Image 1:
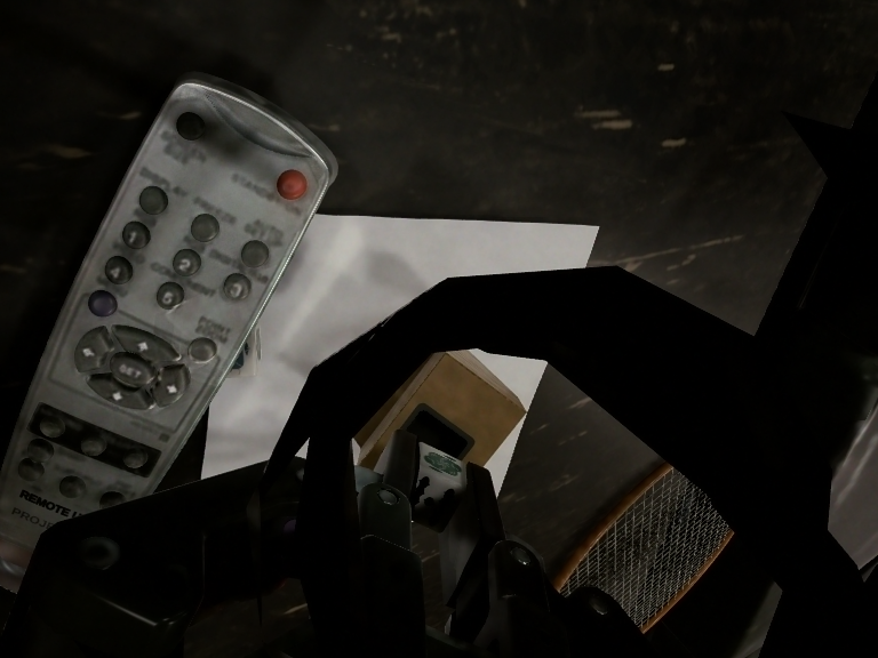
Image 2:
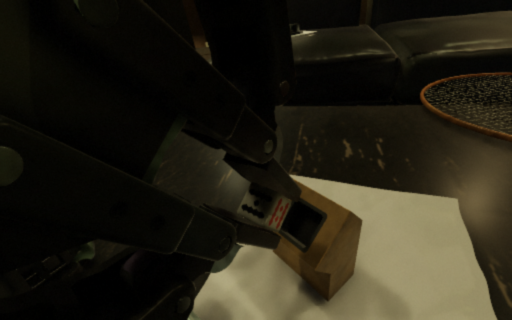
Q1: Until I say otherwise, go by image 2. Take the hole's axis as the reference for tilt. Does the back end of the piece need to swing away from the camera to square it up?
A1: Yes
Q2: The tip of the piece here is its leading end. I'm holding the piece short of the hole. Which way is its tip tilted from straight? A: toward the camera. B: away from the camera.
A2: B
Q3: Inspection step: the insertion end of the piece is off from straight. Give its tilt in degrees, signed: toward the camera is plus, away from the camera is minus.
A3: -6.3°
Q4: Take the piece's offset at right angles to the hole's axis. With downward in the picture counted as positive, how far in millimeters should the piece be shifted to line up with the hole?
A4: -0.6 mm
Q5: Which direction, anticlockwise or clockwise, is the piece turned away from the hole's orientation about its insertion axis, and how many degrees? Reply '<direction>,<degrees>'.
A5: anticlockwise,9.2
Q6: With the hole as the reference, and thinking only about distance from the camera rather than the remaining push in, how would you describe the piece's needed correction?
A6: Closer to the camera
